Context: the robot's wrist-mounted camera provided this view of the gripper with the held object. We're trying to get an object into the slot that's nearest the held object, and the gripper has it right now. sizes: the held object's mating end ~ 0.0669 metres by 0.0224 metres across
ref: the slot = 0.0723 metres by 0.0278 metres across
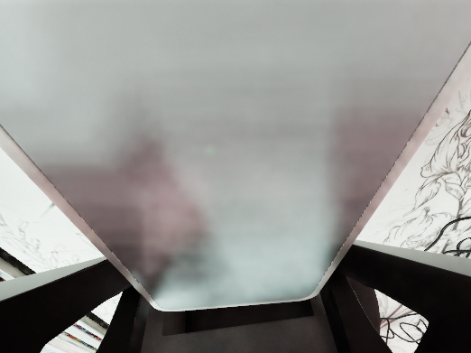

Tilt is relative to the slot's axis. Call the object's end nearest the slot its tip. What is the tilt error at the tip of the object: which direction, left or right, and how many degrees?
Left, 6°
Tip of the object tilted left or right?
Left
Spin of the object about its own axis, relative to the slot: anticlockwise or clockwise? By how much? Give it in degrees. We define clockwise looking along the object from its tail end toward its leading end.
0°
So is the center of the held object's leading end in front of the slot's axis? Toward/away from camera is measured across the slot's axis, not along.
no
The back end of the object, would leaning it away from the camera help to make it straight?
Yes
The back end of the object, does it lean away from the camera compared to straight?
No
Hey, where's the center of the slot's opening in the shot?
(239, 296)
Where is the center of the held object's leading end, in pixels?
(235, 283)
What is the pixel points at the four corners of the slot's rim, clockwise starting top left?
(167, 282), (311, 260), (327, 314), (161, 336)
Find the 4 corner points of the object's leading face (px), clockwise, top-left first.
(168, 267), (297, 256), (307, 300), (165, 312)
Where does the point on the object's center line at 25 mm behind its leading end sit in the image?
(233, 255)
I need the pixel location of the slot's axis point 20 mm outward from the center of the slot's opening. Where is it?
(232, 273)
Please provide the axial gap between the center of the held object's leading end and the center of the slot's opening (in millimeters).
7.7
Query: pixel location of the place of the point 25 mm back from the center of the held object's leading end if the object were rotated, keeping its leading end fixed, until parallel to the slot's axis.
(223, 249)
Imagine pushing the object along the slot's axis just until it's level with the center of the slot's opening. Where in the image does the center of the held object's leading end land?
(238, 291)
